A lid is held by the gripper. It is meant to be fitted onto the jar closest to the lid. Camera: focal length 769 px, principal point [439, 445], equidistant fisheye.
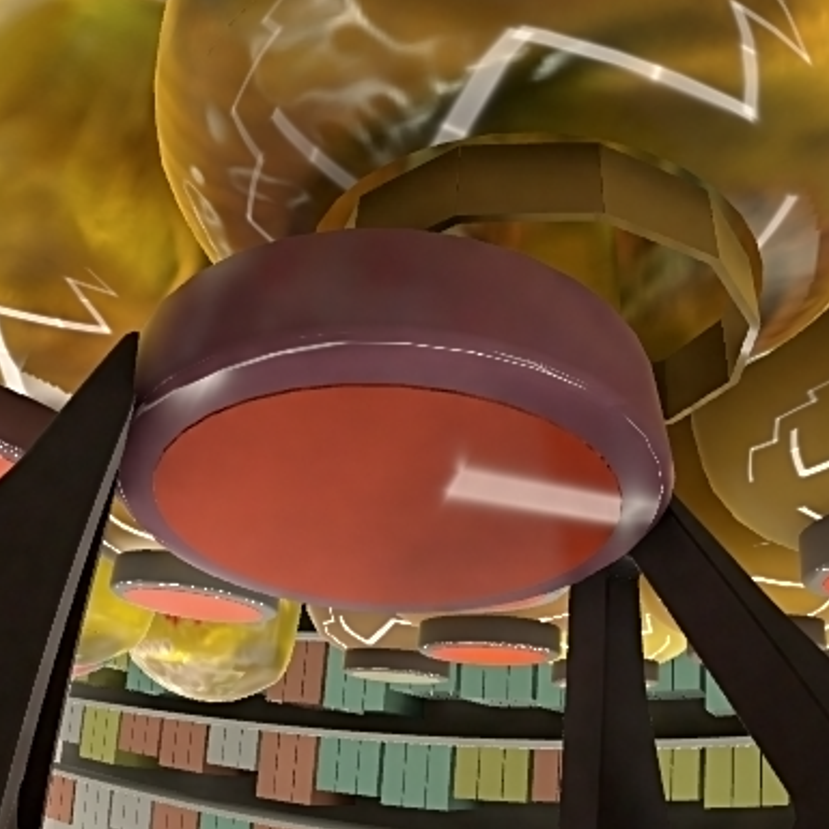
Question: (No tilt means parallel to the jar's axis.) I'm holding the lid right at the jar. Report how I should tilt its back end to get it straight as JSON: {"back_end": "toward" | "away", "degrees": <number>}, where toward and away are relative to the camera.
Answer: {"back_end": "away", "degrees": 8.2}

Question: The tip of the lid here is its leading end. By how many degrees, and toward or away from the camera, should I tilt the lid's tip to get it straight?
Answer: 8.2 degrees, toward the camera.

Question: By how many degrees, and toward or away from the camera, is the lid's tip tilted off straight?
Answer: 8.2 degrees, away from the camera.

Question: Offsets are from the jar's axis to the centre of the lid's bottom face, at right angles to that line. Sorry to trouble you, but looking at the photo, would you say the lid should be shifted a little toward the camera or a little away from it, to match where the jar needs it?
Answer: toward

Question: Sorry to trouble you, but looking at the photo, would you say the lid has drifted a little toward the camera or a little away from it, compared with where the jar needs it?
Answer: away

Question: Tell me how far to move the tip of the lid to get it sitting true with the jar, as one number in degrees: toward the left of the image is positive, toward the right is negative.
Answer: -3.5°

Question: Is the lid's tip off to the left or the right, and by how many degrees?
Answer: The left, 3.5°

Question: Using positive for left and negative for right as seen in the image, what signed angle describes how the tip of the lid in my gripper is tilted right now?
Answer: 3.5°

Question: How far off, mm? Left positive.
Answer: 20 mm

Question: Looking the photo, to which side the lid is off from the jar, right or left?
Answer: Left

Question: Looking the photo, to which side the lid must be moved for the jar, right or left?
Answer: Right
